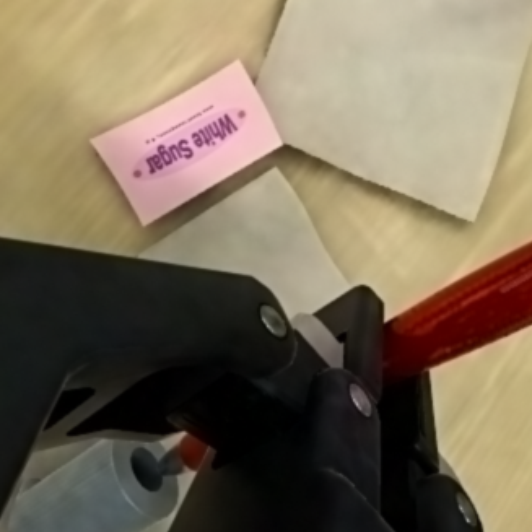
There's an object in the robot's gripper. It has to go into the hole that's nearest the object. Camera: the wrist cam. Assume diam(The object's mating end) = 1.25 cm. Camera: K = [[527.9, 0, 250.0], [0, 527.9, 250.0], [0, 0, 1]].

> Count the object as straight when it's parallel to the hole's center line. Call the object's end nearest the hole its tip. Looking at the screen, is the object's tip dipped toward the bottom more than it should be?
No
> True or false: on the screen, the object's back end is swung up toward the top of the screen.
False
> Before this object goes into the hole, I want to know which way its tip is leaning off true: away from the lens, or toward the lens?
Away from the lens
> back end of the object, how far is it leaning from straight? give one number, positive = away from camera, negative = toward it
-19°
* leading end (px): (161, 468)
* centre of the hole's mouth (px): (146, 468)
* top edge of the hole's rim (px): (136, 447)
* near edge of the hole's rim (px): (135, 476)
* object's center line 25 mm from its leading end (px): (218, 439)
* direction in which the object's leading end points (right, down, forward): [-0.68, 0.51, 0.52]
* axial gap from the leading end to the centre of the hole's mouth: 4.1 mm
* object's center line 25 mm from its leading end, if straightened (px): (230, 424)
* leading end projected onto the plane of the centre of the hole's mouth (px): (150, 475)
